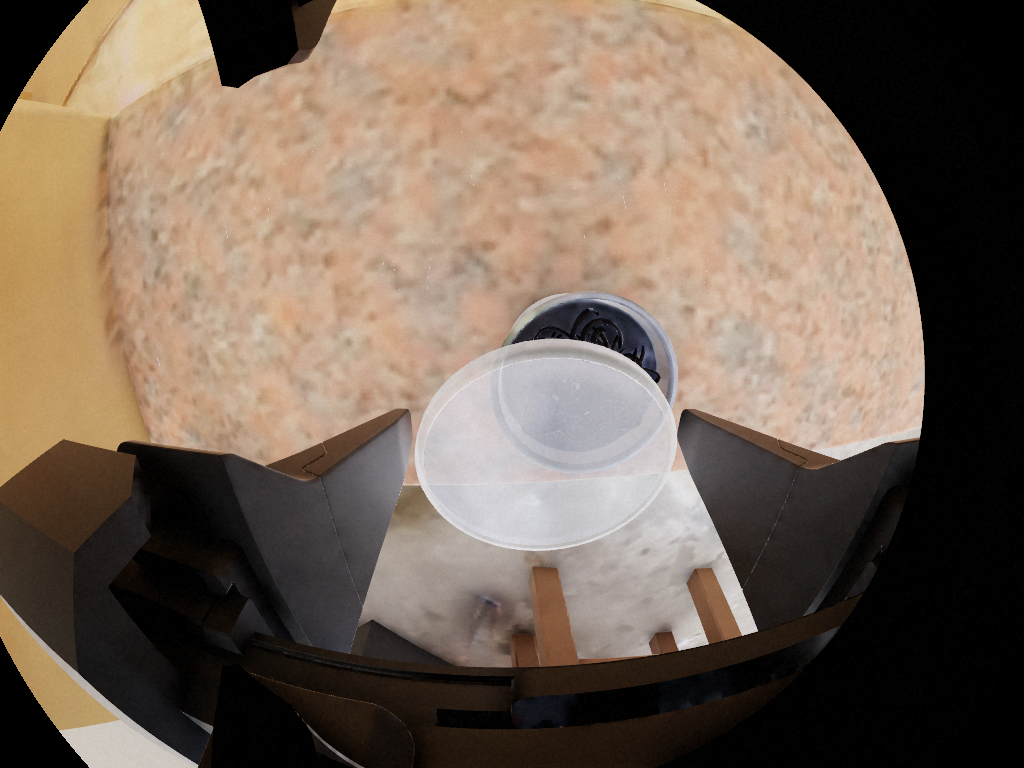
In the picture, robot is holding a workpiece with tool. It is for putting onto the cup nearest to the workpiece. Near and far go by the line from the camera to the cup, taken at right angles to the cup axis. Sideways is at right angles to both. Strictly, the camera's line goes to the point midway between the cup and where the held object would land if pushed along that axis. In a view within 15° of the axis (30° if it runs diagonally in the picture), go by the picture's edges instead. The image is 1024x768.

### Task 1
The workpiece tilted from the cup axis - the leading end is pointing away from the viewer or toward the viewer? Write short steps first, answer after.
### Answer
Leading end at (547, 459)
10 mm back along its center line: (550, 481)
If it were straight, that would be at (551, 476)
The difference has a component of 4.8 px away from the viewer
At about 2.82 px/mm, that's 4.8 / 2.82 = 1.7 mm
Its back end leans asin(1.7 / 10) = 10° that way, so its leading end points toward the viewer
Answer: Toward
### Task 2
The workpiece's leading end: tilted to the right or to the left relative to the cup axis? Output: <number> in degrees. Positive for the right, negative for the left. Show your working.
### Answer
Leading end at (547, 459)
10 mm back along its center line: (550, 481)
If it were straight, that would be at (551, 476)
The difference has a component of 2.6 px to the left
At about 3.38 px/mm, that's 2.6 / 3.38 = 0.8 mm
Its back end leans asin(0.8 / 10) = 5° that way, so its leading end points to the right
Answer: 5
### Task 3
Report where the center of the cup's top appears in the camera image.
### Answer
(589, 390)
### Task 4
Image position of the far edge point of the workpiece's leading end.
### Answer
(583, 531)
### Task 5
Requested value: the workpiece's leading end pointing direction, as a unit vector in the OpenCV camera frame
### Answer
[-0.02, -0.50, 0.87]
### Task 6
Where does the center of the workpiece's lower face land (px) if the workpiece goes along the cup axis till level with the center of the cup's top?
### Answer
(537, 411)
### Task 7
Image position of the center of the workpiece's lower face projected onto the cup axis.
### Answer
(614, 432)
